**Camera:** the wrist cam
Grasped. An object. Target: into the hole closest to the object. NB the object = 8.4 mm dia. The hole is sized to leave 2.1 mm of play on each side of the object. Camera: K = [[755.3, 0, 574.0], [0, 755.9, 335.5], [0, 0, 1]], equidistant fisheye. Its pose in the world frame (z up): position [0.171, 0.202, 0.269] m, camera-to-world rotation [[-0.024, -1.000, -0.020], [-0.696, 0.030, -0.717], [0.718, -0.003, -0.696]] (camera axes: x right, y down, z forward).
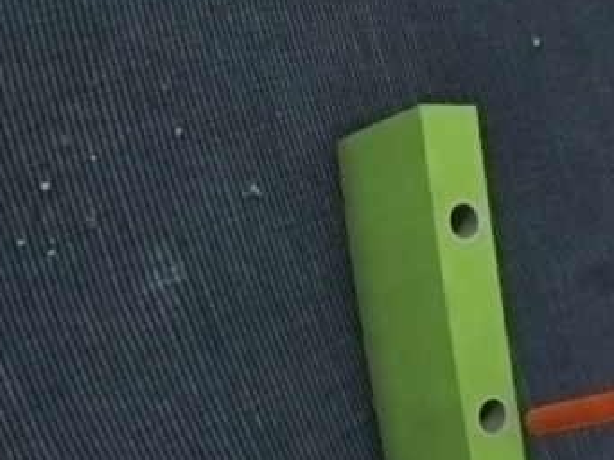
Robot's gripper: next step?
Tilt the object's rear end 12° down in the image and 4° farther from the camera, pivoting on its leading end. Shift the object 1.9 mm closer to the camera. Then slide it straight in.
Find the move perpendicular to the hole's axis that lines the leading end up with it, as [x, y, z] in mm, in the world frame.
[0.5, 1.8, 0.0]
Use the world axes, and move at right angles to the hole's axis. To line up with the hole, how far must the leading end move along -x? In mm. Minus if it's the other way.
-0.5
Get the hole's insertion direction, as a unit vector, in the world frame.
[0.00, 0.00, -1.00]
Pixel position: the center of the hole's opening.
x=492, y=416
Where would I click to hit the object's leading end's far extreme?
x=544, y=422
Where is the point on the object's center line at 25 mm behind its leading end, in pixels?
x=585, y=411
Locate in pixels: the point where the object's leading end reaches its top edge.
x=534, y=409
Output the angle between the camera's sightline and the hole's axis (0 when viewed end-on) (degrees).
40°
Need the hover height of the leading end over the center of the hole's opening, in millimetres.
19.9 mm
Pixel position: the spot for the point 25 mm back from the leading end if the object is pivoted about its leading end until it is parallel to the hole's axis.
x=588, y=428
